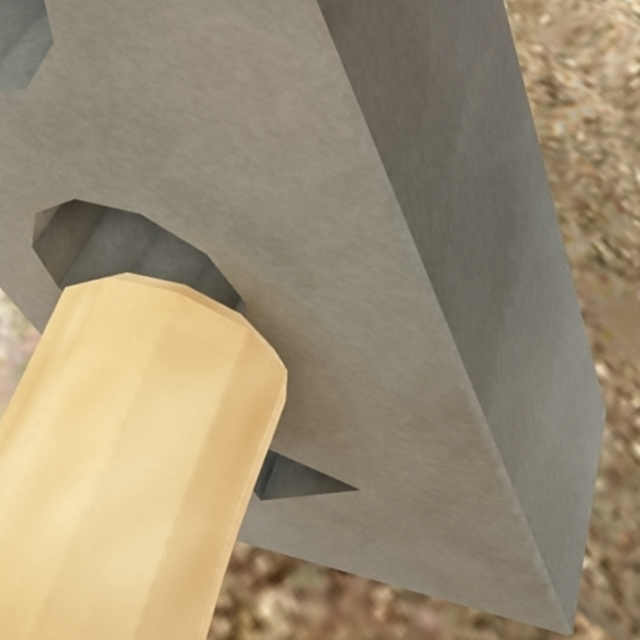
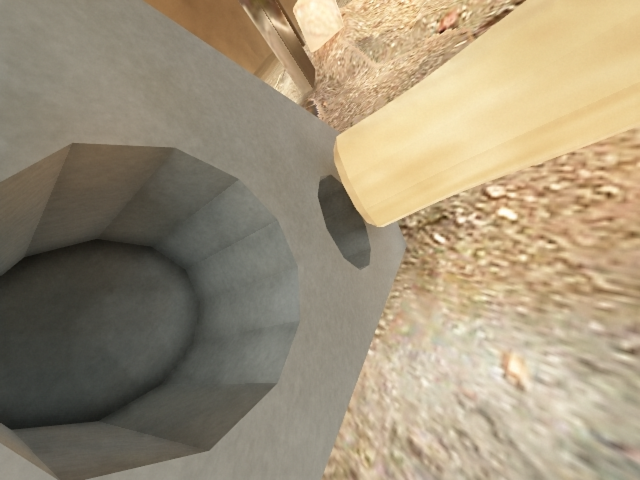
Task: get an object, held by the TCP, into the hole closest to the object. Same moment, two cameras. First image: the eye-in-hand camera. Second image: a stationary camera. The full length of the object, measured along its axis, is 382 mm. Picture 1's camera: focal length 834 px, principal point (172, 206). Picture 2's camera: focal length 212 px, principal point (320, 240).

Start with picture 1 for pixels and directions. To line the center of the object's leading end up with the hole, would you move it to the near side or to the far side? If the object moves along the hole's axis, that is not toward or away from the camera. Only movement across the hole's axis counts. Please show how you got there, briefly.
Picture 1: leading end at (178, 333), hole at (136, 283)
Picture 2: leading end at (354, 187), hole at (347, 220)
Let g be the gap along the axis, d the offset away from picture 1's camera, and s the offset to the right in picture 1
s ≈ 8.4 mm
In picture 1 it looks 2.9 mm out along the axis: 0.89 g + 0.46 d - 0.02 s = 2.9
In picture 2 it looks -9.5 mm across the axis (down is positive): 0.7 d - 0.71 s = -9.5
Solving: g = 6.1 mm, d = -5.1 mm
Answer: far side
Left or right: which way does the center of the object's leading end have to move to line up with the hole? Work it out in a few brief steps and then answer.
Leading end at (178, 333), hole at (136, 283)
Gap along the axis ≈ 6.1 mm
Pushed straight in, it lands at (196, 297)
Its miss has a component of 59.4 px right
Scale that way ≈ 7.09 px/mm
Offset = 59.4 / 7.09 = 8.4 mm
Answer: left
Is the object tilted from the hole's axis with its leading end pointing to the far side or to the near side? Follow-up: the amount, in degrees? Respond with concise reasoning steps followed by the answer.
If it were straight, the object would be seen about 64° from end-on
It's seen about 66° from end-on
Its back end leans 66 - 64 = 2° to the far side, so its leading end points to the near side
Answer: near side, 2°
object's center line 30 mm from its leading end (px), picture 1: (85, 553)
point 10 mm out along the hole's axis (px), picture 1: (104, 340)
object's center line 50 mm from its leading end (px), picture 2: (542, 84)
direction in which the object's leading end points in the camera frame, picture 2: [-0.82, 0.38, 0.42]
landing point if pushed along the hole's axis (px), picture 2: (339, 195)
